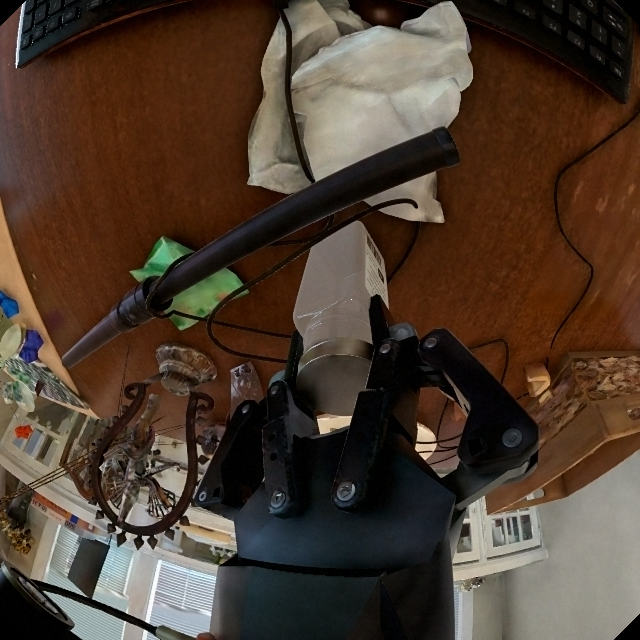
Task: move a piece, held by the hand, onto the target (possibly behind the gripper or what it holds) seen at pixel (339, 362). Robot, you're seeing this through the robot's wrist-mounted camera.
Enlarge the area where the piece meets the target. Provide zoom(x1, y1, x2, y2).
zoom(260, 280, 430, 450)
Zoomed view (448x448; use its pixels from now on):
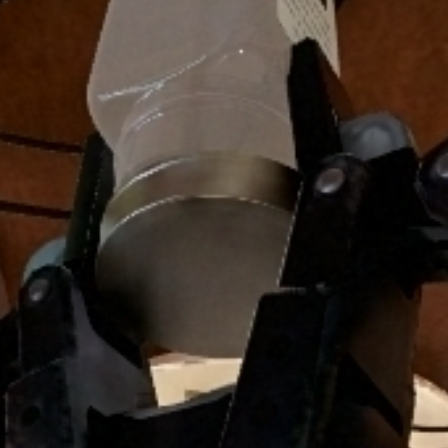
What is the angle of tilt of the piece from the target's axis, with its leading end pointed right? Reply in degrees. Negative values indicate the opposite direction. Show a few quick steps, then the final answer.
Leading end at (222, 243)
10 mm back along its center line: (219, 284)
If it were straight, that would be at (220, 288)
The difference has a component of 1.2 px left
At about 5.73 px/mm, that's 1.2 / 5.73 = 0.2 mm
Its rear end leans asin(0.2 / 10) = 1° that way, so its leading end points right
=> 1
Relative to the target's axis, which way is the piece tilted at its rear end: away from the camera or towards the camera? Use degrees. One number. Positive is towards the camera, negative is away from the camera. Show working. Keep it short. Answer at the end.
If it were straight, the piece would be seen about 52° from end-on
It's seen about 46° from end-on
Its rear end leans 52 - 46 = 6° towards the camera, so its leading end points away from the camera
=> 6
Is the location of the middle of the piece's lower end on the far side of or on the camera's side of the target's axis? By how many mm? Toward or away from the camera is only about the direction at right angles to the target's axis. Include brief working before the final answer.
Leading end at (222, 243), target at (210, 217)
Gap along the axis ≈ 3.9 mm
Pushed straight on, it lands at (223, 227)
Its miss has a component of 9.5 px away from the camera
Scale that way ≈ 3.4 px/mm
Offset = 9.5 / 3.4 = 2.8 mm
=> far side, 2.8 mm
